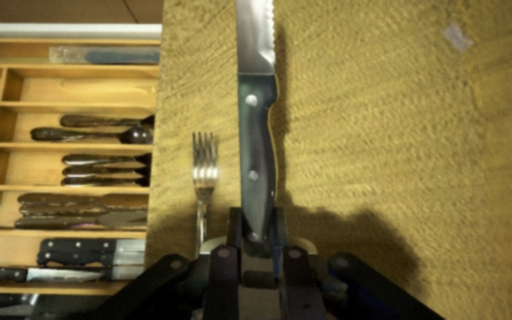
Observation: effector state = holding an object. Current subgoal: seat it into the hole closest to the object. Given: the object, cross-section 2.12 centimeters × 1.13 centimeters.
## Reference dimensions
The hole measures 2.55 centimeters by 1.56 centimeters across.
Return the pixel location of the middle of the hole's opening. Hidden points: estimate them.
(260, 279)
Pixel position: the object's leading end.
(261, 254)
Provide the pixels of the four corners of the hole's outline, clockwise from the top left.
(243, 269), (280, 272), (279, 290), (239, 287)
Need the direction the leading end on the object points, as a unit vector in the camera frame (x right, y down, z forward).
[0.01, 0.92, 0.39]
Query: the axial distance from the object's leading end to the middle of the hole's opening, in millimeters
27
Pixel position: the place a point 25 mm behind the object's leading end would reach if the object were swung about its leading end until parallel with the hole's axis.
(260, 219)
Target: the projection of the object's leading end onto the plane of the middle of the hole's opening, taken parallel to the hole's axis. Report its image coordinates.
(262, 287)
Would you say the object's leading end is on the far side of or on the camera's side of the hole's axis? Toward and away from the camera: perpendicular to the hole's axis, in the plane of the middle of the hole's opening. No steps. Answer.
Camera's side
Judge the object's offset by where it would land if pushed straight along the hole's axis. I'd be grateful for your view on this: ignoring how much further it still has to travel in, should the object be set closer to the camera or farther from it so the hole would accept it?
farther
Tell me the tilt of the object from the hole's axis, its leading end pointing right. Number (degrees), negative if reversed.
-1
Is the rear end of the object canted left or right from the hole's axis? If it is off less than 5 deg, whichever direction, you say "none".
none
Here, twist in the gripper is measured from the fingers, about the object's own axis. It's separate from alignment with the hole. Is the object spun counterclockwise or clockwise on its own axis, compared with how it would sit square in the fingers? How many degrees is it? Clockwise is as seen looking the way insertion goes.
11 deg clockwise
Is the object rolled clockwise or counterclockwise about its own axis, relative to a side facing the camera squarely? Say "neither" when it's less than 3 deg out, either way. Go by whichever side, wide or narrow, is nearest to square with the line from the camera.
Clockwise
